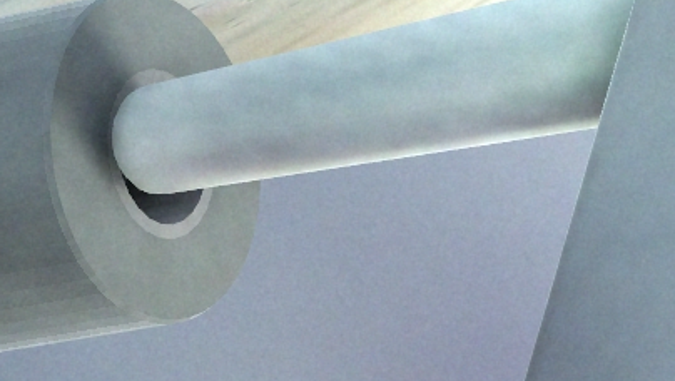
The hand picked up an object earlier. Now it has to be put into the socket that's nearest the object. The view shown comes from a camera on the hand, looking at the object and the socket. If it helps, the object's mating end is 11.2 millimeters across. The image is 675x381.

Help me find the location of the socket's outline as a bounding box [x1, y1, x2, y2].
[117, 82, 206, 224]
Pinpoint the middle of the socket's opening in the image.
x=163, y=153
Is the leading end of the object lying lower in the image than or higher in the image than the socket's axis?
Higher
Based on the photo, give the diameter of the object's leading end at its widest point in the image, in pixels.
108
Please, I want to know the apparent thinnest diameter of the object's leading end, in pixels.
72
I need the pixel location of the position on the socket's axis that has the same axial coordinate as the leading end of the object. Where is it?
x=175, y=150
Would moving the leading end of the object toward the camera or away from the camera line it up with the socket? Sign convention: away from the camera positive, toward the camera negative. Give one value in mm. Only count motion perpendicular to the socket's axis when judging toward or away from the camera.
4.8
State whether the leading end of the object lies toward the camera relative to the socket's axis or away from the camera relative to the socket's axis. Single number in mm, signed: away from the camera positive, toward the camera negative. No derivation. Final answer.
-4.8
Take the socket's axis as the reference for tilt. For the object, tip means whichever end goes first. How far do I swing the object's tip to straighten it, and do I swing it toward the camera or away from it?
3°, toward the camera
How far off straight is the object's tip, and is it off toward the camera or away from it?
3°, away from the camera
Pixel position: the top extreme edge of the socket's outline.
x=150, y=82
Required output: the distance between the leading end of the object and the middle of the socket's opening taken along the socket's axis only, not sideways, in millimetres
1.4
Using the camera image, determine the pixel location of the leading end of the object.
x=141, y=142
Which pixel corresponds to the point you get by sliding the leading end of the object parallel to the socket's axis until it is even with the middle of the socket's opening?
x=129, y=144
